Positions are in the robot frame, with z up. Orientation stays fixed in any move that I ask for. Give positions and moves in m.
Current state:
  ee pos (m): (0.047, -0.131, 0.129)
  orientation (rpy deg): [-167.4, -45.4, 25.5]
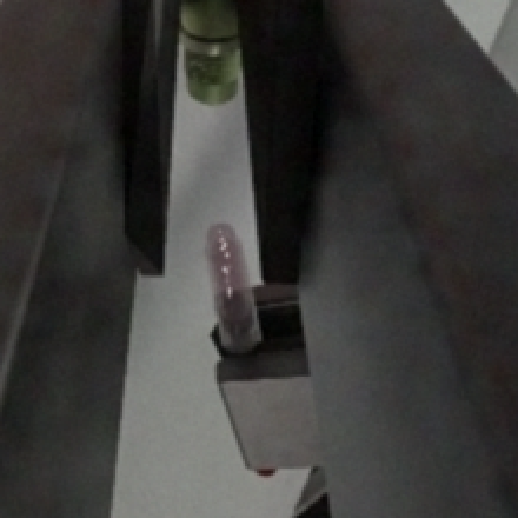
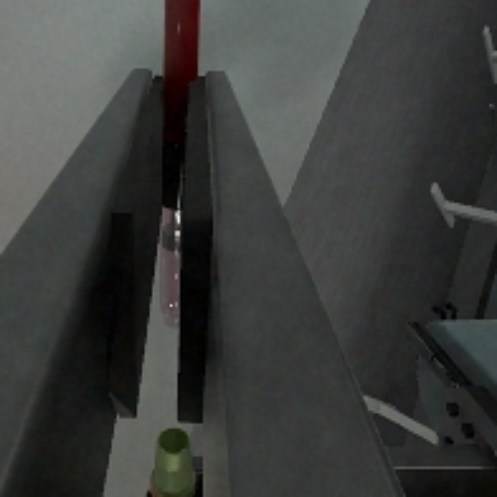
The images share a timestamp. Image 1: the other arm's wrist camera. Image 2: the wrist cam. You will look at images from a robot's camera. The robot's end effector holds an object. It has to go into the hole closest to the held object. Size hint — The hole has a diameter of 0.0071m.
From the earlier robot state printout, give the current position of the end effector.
(0.047, -0.131, 0.129)
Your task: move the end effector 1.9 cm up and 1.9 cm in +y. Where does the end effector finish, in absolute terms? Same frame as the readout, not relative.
(0.047, -0.112, 0.148)
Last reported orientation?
[-167.4, -45.4, 25.5]
